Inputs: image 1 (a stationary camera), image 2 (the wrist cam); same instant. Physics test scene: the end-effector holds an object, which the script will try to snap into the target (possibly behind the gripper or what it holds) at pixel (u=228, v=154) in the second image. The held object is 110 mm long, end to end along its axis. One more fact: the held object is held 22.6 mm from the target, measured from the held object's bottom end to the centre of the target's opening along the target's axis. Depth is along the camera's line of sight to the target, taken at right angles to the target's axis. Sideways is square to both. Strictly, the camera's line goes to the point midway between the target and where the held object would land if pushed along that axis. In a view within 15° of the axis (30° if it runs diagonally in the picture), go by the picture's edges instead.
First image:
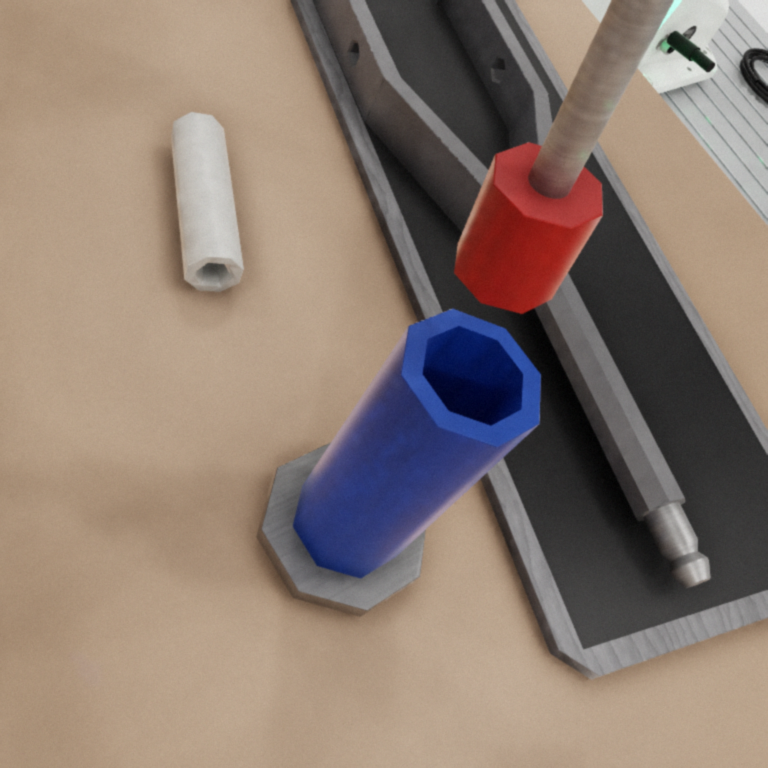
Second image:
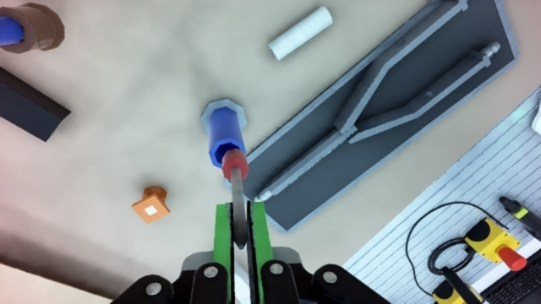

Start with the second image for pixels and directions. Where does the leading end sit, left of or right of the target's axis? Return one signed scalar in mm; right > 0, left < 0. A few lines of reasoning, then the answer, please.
Leading end at [234, 159], target at [228, 154]
Gap along the axis ≈ 22.6 mm
Pushed straight in, it lands at [232, 147]
Its miss has a component of 5.7 px right
Scale that way ≈ 1.19 px/mm
Offset = 5.7 / 1.19 = 4.8 mm
=> 4.8

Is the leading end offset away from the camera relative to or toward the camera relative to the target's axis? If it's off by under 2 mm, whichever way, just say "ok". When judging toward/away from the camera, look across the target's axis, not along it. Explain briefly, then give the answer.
The second image: leading end at [234, 159], target at [228, 154]
The first image: leading end at [503, 272], target at [474, 374]
Let g be the gap along the axis, d the offset away from the second image's camera, and s the offset to the right in the second image
s ≈ 4.8 mm
In the second image it looks 4.7 mm out along the axis: 0.47 g + 0.88 d - 0.02 s = 4.7
In the first image it looks 17.3 mm out along the axis: 0.69 g + 0.23 d + 0.69 s = 17.3
Solving: g = 22.5 mm, d = -6.5 mm
=> toward

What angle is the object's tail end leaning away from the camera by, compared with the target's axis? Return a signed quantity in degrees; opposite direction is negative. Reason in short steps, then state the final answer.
Leading end at [234, 159]
50 mm back along its center line: [236, 188]
If it were straight, that would be at [240, 197]
The difference has a component of 9.4 px toward the camera
At about 1.3 px/mm, that's 9.4 / 1.3 = 7.2 mm
Its tail end leans asin(7.2 / 50) = 8° that way, so its leading end points away from the camera
=> -8

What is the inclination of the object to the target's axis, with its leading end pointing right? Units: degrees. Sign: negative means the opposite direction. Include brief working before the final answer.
Leading end at [234, 159]
50 mm back along its center line: [236, 188]
If it were straight, that would be at [240, 197]
The difference has a component of 2.4 px left
At about 1.6 px/mm, that's 2.4 / 1.6 = 1.5 mm
Its tail end leans asin(1.5 / 50) = 2° that way, so its leading end points right
=> 2
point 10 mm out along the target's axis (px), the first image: [498, 346]
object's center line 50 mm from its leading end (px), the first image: [637, 9]
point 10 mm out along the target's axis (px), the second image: [228, 160]
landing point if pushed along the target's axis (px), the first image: [450, 342]

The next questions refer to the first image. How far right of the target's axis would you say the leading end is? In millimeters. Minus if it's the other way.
-7.7

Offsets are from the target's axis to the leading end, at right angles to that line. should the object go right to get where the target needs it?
yes
